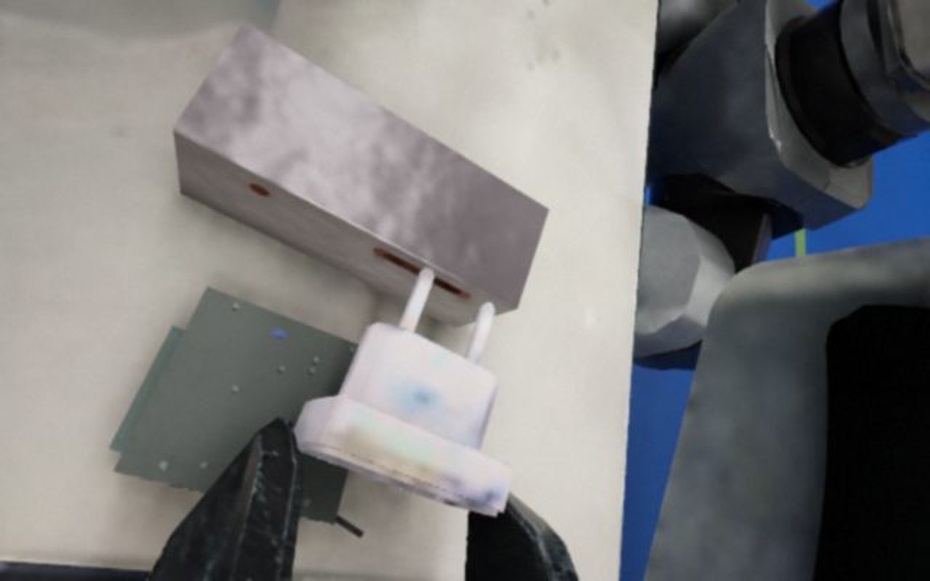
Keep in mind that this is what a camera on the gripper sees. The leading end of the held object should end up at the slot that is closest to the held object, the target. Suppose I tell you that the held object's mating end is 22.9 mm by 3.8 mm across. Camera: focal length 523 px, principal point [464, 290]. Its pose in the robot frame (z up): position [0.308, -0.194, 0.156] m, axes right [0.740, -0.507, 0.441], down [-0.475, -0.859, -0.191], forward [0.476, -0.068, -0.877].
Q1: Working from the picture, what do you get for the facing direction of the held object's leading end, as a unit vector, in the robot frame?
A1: [0.82, 0.56, -0.06]
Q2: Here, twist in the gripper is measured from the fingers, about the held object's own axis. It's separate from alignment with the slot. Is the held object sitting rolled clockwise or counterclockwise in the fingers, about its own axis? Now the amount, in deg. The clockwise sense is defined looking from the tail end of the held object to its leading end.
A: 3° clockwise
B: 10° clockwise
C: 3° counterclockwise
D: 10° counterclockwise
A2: A
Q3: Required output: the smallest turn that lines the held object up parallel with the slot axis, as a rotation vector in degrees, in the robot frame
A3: [2, -3, 0]
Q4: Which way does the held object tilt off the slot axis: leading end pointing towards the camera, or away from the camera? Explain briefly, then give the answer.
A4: If it were straight, the held object would be seen about 69° from end-on
It's seen about 66° from end-on
Its tail end leans 69 - 66 = 3° towards the camera, so its leading end points away from the camera
=> away
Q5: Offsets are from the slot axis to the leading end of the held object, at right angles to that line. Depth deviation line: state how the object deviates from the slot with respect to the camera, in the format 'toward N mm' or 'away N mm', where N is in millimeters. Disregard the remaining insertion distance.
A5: toward 6.4 mm
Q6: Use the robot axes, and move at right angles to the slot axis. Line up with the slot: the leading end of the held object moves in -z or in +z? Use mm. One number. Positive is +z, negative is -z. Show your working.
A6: Move right ≈ -10.2 mm, along [0.54, -0.79, 0.30]
Move away from the camera ≈ 6.4 mm, along [0.17, -0.25, -0.95]
z: -10.2 × 0.3 + 6.4 × -0.95 = -9.1 mm
=> -9.1
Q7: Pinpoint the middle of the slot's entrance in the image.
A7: [422, 274]
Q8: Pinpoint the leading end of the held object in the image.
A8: [460, 287]
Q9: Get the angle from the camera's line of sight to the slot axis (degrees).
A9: 69°
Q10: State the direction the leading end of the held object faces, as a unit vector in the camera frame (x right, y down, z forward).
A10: [0.30, -0.86, 0.41]
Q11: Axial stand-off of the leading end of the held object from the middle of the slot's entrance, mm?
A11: 2.0 mm
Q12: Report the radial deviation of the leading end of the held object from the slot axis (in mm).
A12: 12.0 mm
